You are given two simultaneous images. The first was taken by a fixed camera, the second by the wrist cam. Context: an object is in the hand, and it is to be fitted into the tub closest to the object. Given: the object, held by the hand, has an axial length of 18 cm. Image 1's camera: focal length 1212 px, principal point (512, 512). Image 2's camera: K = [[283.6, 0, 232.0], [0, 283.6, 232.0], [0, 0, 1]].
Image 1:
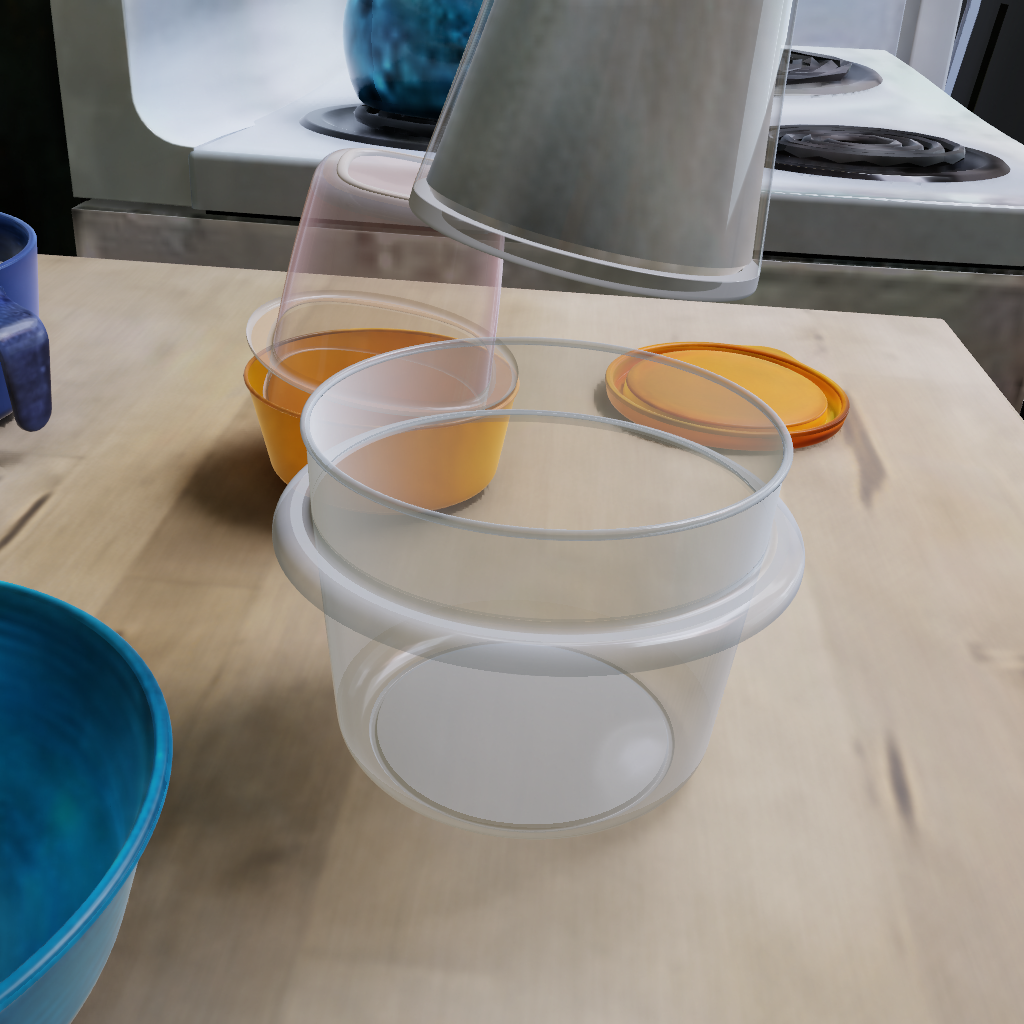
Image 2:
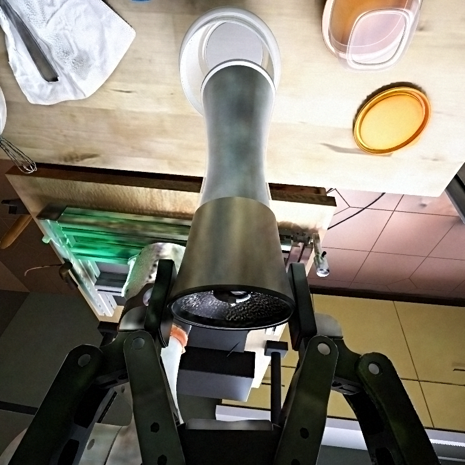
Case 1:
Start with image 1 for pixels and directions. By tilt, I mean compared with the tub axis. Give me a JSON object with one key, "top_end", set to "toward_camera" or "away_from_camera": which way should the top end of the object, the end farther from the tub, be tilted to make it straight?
{"top_end": "toward_camera"}
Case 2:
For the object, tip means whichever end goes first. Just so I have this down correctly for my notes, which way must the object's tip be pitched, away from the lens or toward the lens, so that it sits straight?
Away
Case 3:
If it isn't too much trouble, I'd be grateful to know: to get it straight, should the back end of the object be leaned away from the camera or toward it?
Toward
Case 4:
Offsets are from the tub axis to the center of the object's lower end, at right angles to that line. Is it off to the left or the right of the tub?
right
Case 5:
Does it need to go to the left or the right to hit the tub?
left
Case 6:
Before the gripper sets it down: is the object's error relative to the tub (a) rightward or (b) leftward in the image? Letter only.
a
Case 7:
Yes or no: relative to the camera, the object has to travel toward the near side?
Yes
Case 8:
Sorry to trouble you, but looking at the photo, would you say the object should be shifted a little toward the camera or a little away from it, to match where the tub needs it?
toward
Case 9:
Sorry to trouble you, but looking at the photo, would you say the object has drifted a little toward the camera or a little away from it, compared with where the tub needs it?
away
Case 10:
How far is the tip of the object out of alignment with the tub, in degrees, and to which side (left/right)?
10 degrees, left
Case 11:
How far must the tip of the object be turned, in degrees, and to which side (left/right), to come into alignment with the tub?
10 degrees, right
